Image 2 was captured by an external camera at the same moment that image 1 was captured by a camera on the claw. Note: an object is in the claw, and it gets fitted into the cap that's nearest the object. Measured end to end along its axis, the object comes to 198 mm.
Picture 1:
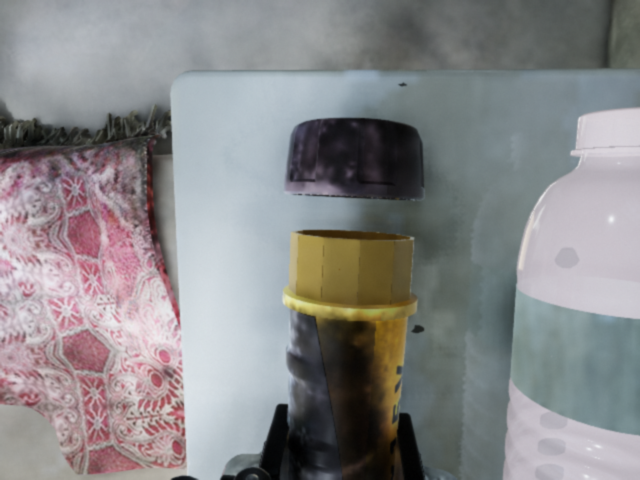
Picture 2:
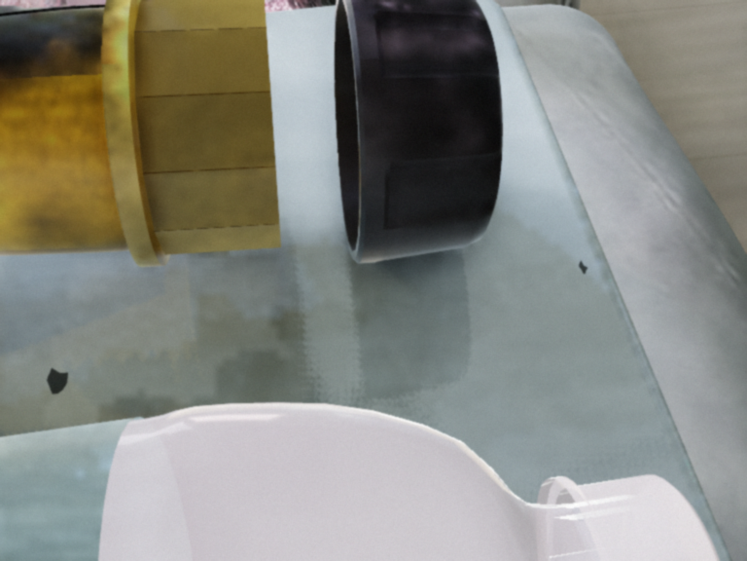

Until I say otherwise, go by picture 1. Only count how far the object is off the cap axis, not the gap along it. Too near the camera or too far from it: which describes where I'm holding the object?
Too near the camera.

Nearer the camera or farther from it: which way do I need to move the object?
Farther from it.
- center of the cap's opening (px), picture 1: (353, 197)
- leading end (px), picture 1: (352, 234)
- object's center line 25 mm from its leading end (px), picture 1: (349, 300)
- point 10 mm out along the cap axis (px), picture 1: (351, 223)
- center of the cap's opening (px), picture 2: (345, 128)
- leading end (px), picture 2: (272, 125)
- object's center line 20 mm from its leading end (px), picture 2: (164, 130)
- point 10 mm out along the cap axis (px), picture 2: (293, 131)
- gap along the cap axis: 13.8 mm
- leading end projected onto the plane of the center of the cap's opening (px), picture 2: (346, 121)
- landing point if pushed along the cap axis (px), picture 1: (354, 197)

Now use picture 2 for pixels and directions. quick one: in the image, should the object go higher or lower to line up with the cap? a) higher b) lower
b

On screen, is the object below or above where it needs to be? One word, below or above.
above

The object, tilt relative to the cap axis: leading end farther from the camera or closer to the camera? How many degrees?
0.1° farther
